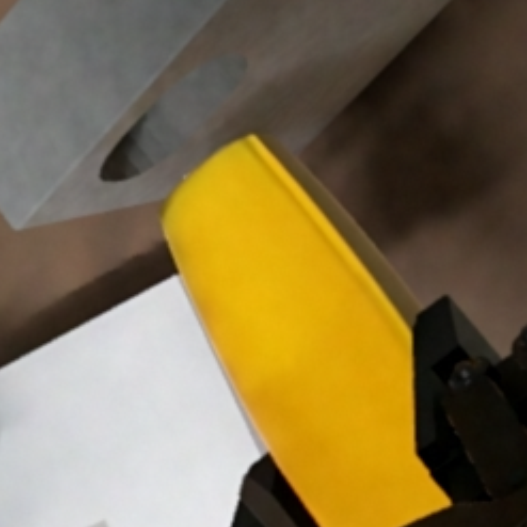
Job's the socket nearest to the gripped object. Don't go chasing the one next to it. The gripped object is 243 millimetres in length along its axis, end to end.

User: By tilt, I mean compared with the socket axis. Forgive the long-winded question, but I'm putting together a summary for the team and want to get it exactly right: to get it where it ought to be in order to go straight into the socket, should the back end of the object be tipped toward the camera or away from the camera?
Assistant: Away

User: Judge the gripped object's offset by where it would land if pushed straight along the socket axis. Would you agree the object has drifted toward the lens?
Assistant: No

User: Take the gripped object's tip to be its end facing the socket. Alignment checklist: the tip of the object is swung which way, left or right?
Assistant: right

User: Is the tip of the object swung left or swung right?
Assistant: It's swung right.
